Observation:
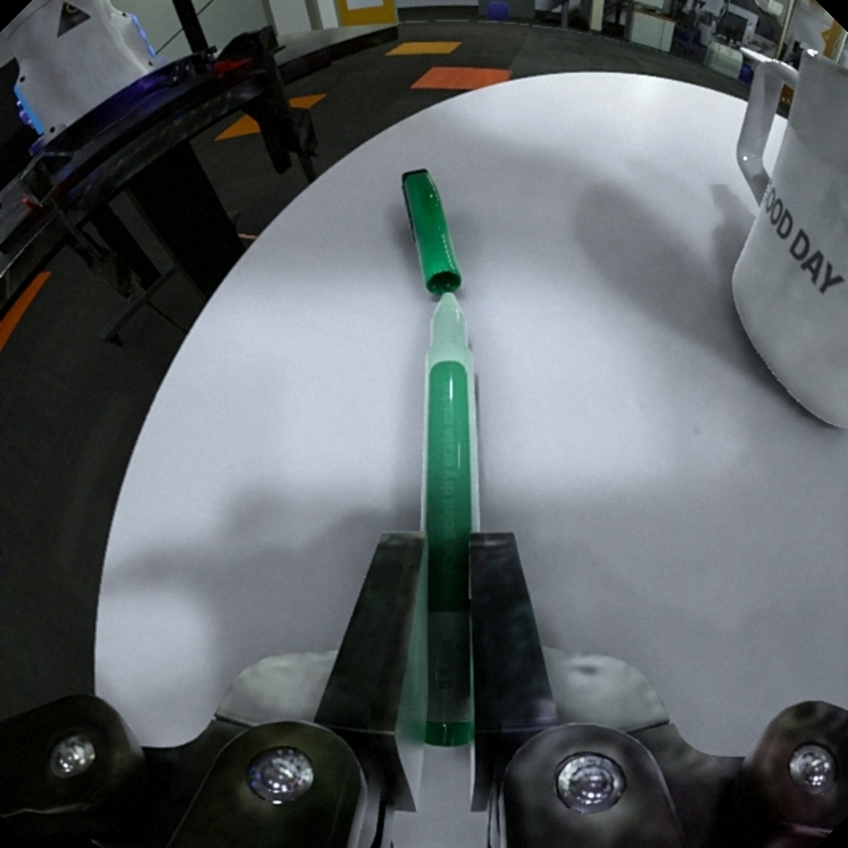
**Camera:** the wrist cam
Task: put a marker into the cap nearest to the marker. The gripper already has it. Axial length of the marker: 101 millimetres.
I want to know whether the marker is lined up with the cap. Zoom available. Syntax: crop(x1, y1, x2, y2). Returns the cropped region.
crop(350, 220, 520, 390)
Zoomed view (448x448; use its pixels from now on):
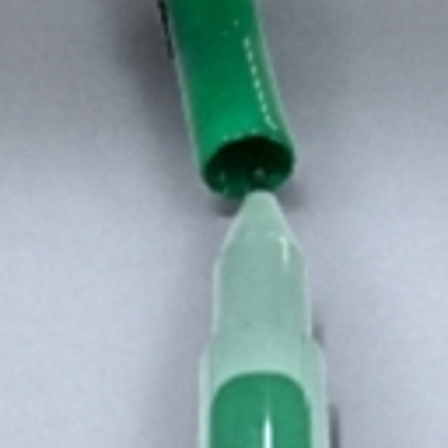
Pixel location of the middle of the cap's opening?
[248, 167]
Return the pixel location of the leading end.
[258, 168]
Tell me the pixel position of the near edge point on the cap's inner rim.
[240, 138]
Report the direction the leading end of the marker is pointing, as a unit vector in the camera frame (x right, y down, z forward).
[0.02, -0.87, 0.49]
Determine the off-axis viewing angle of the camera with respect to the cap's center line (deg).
47
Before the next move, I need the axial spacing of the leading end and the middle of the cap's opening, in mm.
3
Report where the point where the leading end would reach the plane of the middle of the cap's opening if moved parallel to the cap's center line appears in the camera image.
[252, 147]
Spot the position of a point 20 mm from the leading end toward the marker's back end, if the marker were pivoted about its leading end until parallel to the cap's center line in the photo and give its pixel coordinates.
[302, 329]
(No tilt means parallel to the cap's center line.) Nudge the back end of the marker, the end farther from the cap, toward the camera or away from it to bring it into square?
Away from it
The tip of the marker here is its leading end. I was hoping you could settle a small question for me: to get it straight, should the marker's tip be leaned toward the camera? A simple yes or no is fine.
Yes
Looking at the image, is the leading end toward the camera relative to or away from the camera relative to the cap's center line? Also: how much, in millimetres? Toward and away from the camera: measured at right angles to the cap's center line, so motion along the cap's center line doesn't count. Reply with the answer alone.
3 mm toward
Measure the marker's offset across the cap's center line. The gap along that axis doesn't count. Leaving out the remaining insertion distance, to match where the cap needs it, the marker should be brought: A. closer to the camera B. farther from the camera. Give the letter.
B
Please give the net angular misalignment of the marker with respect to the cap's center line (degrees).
12
